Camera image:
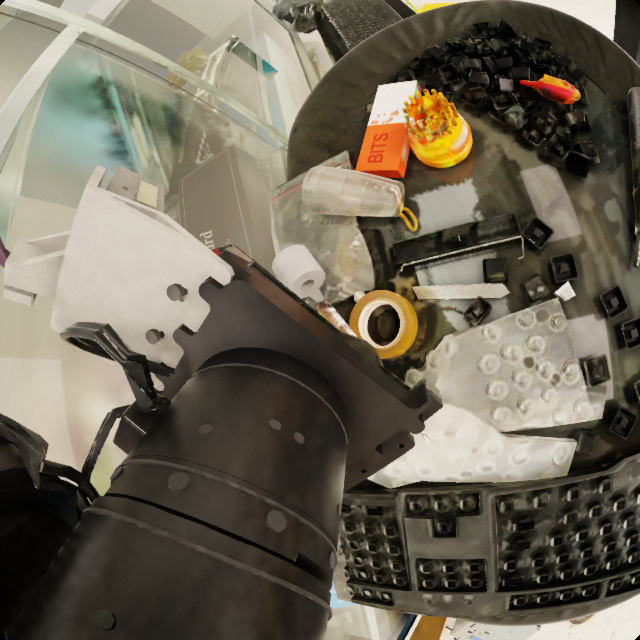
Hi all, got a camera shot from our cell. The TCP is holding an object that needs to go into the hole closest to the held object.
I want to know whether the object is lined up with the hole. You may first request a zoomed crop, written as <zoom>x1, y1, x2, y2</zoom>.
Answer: <zoom>260, 230, 360, 330</zoom>
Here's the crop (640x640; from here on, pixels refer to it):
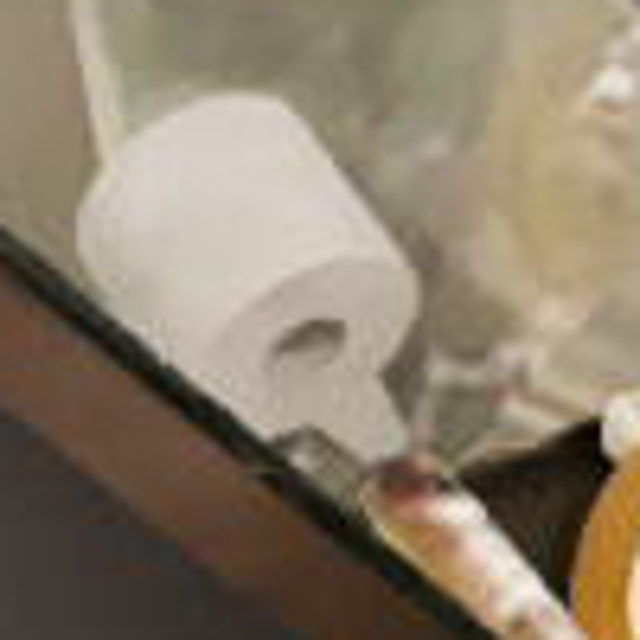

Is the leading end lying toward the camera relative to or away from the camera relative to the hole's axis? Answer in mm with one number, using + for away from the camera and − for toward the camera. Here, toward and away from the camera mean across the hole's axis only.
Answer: -7

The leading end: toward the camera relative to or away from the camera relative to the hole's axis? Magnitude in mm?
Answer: toward, 7 mm

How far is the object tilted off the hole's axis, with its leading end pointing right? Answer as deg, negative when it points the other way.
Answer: -4

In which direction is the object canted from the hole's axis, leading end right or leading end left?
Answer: left

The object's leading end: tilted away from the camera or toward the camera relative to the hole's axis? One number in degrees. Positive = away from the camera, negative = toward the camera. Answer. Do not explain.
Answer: 1

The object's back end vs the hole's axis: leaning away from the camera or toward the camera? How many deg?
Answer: toward, 1°
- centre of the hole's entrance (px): (302, 352)
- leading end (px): (393, 478)
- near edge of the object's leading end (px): (382, 462)
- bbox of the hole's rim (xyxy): [258, 317, 345, 387]
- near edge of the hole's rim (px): (287, 331)
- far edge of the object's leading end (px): (404, 494)
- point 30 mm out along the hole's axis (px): (431, 544)
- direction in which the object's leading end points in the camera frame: [-0.55, -0.72, 0.42]
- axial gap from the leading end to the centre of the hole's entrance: 24 mm
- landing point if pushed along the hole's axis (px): (287, 322)
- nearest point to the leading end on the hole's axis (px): (405, 505)
